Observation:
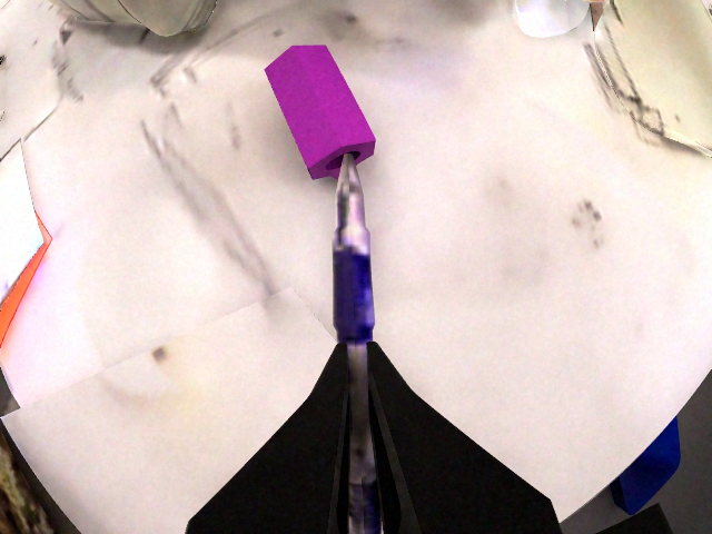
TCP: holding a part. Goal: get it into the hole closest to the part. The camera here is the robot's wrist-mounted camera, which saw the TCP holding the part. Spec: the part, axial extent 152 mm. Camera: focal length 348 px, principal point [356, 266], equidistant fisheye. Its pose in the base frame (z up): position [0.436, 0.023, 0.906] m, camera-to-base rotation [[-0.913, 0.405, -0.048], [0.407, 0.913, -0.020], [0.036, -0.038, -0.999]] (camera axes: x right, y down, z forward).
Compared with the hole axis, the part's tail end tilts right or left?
Left
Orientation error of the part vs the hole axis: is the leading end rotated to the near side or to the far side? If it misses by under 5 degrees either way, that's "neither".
neither
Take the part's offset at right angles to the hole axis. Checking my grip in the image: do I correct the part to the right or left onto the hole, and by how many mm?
Left, 2.5 mm
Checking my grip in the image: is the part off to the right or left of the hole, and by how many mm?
Right, 2.5 mm
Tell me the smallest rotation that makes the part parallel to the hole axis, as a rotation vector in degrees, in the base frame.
[0, 0, 22]
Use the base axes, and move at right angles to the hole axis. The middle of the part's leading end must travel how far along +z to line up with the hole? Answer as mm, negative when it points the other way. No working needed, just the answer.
-6.5
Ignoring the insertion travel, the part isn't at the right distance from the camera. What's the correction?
Move it farther from the camera.
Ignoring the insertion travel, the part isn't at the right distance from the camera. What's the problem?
It's too close to the camera.
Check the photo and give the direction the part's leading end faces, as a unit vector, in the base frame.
[-0.37, -0.93, 0.00]
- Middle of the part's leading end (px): [348, 154]
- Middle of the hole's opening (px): [342, 160]
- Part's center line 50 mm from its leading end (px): [354, 309]
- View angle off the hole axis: 72 degrees
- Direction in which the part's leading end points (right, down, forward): [-0.04, -1.00, 0.03]
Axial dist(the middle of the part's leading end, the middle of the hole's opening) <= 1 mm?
Yes
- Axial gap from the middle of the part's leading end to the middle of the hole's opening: 0.8 mm
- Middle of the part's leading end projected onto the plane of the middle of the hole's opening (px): [347, 152]
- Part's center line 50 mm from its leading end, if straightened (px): [412, 295]
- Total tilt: 22 degrees
